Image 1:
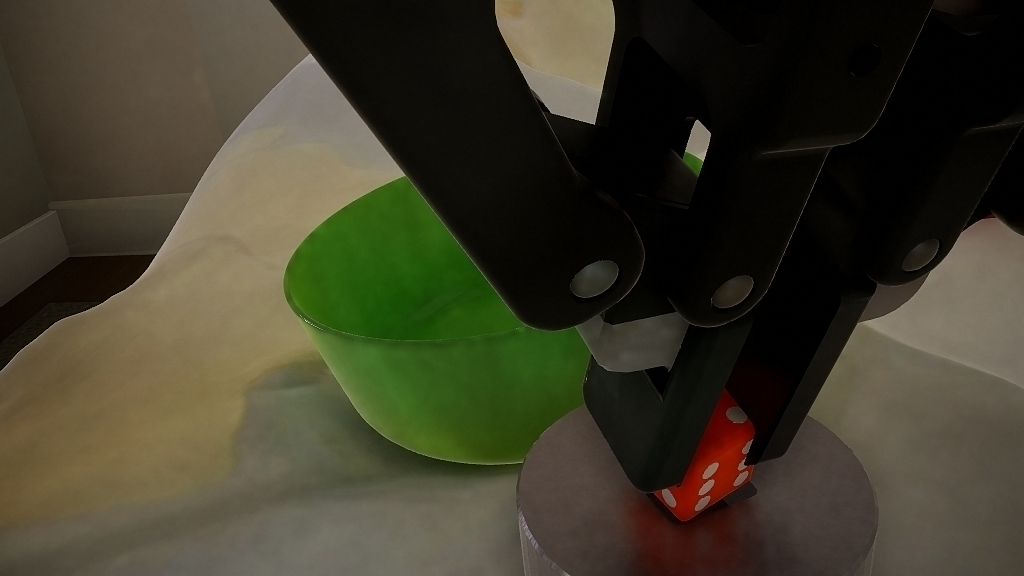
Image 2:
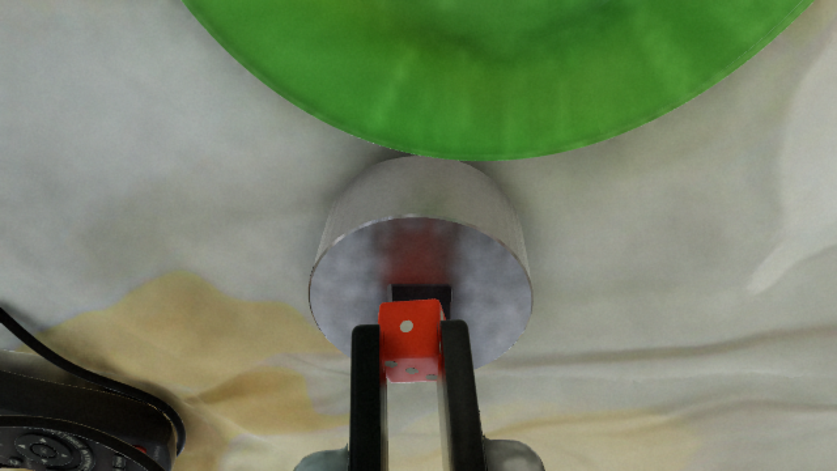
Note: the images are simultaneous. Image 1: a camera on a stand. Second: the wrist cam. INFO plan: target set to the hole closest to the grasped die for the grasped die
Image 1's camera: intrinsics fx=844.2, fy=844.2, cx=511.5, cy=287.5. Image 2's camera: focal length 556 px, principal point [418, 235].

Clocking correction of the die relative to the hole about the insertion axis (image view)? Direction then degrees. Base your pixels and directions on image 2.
CW 10 deg
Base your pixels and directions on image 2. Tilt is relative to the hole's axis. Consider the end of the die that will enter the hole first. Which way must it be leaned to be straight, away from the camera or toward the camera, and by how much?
Away from the camera, 15°
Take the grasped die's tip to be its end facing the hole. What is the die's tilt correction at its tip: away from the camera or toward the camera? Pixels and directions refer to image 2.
The tip needs 15° away from the camera.
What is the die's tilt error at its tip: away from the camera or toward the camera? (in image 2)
The tip is off by 15° toward the camera.
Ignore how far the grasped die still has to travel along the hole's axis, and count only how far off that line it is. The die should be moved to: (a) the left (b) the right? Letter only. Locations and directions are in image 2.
b
